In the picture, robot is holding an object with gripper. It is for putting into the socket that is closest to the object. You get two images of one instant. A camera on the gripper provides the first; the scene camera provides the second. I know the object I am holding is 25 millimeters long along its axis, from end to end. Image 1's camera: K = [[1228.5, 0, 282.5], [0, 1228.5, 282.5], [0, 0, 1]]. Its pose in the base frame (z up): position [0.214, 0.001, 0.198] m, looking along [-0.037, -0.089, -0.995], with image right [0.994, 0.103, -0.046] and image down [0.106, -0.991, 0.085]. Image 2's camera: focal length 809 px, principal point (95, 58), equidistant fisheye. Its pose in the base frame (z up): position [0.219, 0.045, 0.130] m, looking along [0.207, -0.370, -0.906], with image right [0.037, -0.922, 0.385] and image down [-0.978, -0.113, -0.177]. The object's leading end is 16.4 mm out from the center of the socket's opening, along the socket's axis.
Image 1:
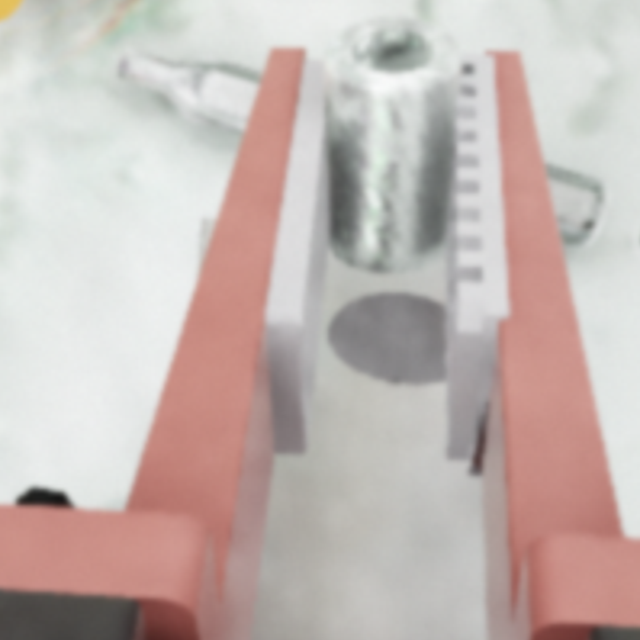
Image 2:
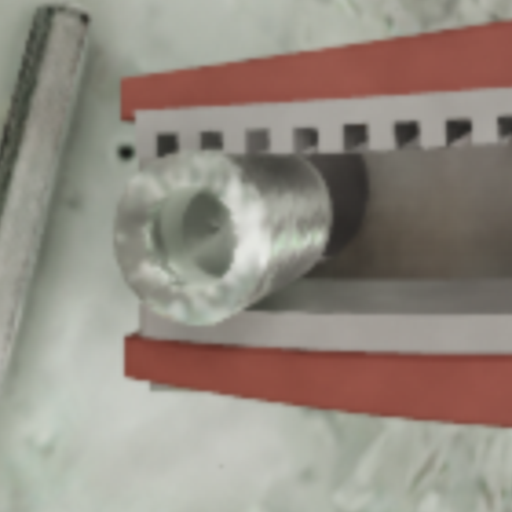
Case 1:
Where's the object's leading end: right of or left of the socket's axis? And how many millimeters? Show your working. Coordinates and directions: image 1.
Leading end at (388, 239), socket at (402, 339)
Gap along the axis ≈ 16.4 mm
Pushed straight in, it lands at (373, 349)
Its miss has a component of 27.8 px left
Scale that way ≈ 8.23 px/mm
Offset = 27.8 / 8.23 = 3.4 mm
So: left, 3.4 mm
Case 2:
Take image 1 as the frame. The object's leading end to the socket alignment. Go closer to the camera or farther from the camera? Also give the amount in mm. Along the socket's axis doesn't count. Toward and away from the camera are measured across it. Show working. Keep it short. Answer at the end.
Image 1: leading end at (388, 239), socket at (402, 339)
Image 2: leading end at (275, 215), socket at (305, 189)
Let g be the gap along the axis, d the offset away from image 1's camera, and s the offset to the right in image 1
s ≈ -3.4 mm
In image 1 it looks 10.8 mm out along the axis: 0.77 g + 0.63 d + 0.01 s = 10.8
In image 2 it looks 2.8 mm out along the axis: 0.35 g + 0.93 d + 0.07 s = 2.8
Solving: g = 16.5 mm, d = -2.9 mm
So: farther, 2.9 mm
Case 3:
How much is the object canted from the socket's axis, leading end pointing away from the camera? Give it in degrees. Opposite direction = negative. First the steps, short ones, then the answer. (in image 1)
If it were straight, the object would be seen about 55° from end-on
It's seen about 48° from end-on
Its tail end leans 55 - 48 = 7° closer to the camera, so its leading end points farther from the camera
So: 7
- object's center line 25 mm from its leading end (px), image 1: (392, 52)
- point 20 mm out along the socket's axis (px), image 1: (424, 203)
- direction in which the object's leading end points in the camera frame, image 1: [0.04, 0.71, 0.70]
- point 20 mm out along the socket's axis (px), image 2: (239, 180)
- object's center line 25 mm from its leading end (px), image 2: (191, 238)
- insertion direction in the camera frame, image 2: [0.57, 0.19, 0.80]
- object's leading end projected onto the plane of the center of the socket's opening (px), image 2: (325, 217)
